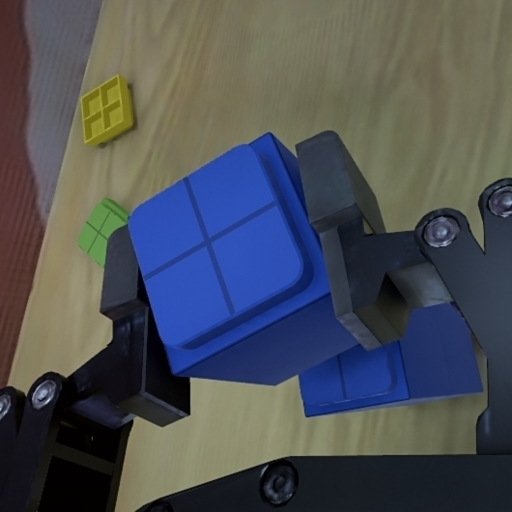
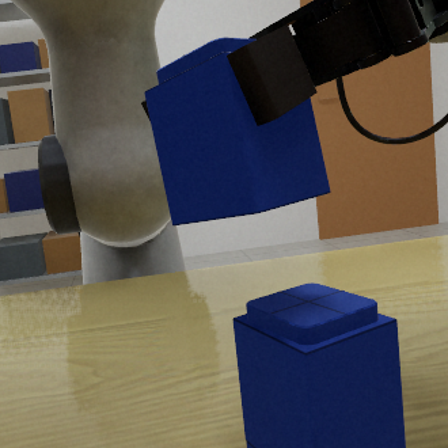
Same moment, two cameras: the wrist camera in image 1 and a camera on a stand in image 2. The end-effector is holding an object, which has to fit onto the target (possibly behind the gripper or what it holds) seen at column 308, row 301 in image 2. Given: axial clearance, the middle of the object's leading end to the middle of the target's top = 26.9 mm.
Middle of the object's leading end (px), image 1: (308, 291)
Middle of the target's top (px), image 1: (337, 348)
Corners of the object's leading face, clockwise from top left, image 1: (228, 264), (341, 200), (400, 323), (273, 387)
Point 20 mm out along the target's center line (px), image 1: (298, 345)
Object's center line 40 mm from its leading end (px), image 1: (217, 246)
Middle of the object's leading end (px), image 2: (250, 209)
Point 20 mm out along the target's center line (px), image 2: (302, 230)
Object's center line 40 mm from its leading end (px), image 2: (220, 67)
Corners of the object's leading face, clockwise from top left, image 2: (171, 226), (244, 206), (332, 192), (258, 213)
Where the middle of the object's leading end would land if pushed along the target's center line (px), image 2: (259, 303)
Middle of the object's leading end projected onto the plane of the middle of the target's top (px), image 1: (358, 303)
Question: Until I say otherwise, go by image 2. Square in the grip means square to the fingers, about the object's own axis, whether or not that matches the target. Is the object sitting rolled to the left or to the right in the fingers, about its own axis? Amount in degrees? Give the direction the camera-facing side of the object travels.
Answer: Right, 6°
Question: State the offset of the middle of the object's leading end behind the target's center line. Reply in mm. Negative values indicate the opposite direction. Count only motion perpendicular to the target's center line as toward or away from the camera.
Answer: +0.4
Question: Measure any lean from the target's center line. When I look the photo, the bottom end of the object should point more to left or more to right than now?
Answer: left
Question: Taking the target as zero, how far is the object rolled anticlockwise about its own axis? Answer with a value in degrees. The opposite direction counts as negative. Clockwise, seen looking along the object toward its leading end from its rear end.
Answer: +15
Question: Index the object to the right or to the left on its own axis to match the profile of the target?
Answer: Left
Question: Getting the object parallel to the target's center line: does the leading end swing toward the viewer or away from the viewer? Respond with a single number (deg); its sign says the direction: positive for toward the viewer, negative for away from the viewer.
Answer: -6
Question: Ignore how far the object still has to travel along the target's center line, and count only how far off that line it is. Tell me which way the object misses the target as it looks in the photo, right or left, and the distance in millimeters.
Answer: Left, 13.3 millimeters
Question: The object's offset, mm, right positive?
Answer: -13.3 mm
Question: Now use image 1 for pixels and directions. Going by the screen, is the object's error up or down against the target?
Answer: The error is up on the screen.
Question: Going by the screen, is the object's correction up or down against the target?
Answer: The correction is down on the screen.
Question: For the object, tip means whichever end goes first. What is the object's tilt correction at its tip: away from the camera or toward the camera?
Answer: The tip needs 7° toward the camera.
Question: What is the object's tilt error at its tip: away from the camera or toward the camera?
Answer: The tip is off by 7° away from the camera.
